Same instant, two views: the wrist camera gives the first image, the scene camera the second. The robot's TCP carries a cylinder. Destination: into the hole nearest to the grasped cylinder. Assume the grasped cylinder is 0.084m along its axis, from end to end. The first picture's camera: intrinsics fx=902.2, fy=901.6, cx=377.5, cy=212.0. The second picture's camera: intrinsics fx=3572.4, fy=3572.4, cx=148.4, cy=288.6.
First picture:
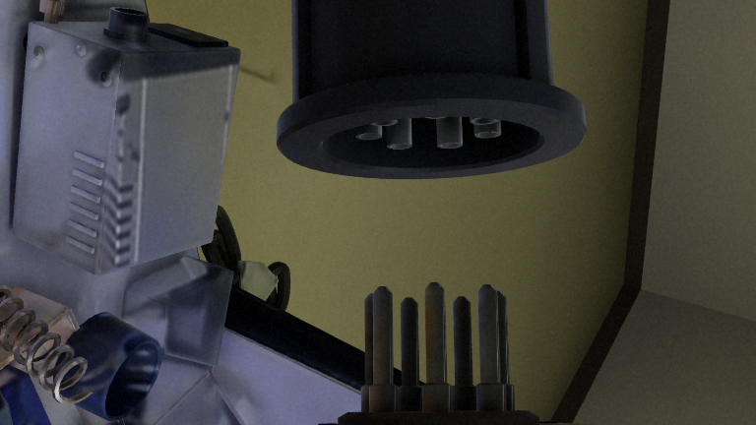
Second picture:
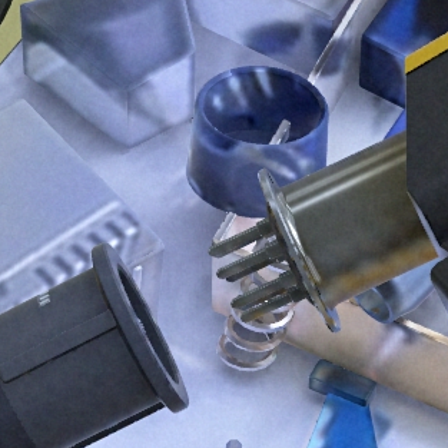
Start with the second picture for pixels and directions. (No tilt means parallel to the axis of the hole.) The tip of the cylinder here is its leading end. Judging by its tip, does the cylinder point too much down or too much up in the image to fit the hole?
up

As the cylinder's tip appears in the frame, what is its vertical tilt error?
Tip tilted up

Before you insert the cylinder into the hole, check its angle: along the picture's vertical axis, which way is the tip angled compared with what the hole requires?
Up
